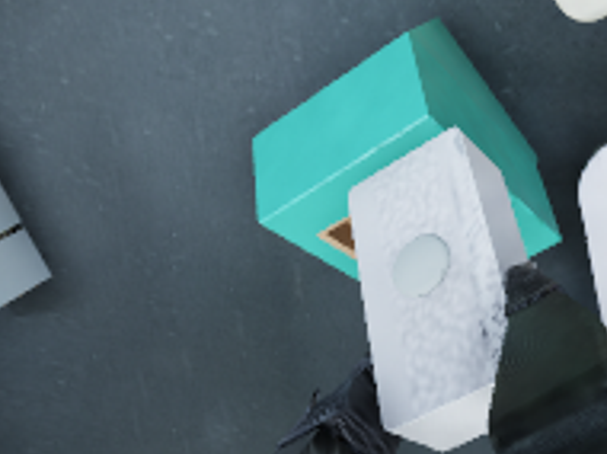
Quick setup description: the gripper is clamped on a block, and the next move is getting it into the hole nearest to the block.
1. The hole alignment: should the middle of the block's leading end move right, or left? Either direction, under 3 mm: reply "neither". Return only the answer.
left
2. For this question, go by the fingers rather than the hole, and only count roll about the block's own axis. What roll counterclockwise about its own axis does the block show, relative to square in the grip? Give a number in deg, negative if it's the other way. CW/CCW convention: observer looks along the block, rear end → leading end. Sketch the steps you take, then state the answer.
Across its leading end, its midline runs from (372, 207) to (478, 145)
Square in the fingers, that would run from (372, 207) to (478, 145)
So it's rolled about 0°
Answer: 0
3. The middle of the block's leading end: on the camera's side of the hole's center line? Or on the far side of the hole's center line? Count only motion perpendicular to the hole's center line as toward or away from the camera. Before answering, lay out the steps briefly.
Leading end at (424, 177), hole at (399, 220)
Gap along the axis ≈ 1.5 mm
Pushed straight in, it lands at (423, 173)
Its miss has a component of 41.1 px towards the camera
Scale that way ≈ 2.31 px/mm
Offset = 41.1 / 2.31 = 17.8 mm
Answer: camera's side
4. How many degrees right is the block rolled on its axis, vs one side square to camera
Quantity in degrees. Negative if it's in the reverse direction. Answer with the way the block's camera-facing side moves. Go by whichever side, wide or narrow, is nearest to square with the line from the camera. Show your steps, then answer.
Across its leading end, its midline runs from (372, 207) to (478, 145)
Square to the camera, that would run from (359, 191) to (487, 163)
So it's rolled about 26° left
Answer: -26
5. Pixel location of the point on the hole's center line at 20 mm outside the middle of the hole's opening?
(410, 276)
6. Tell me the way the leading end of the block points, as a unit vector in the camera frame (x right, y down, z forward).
[-0.22, -0.81, 0.55]
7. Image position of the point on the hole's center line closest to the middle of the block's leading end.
(400, 224)
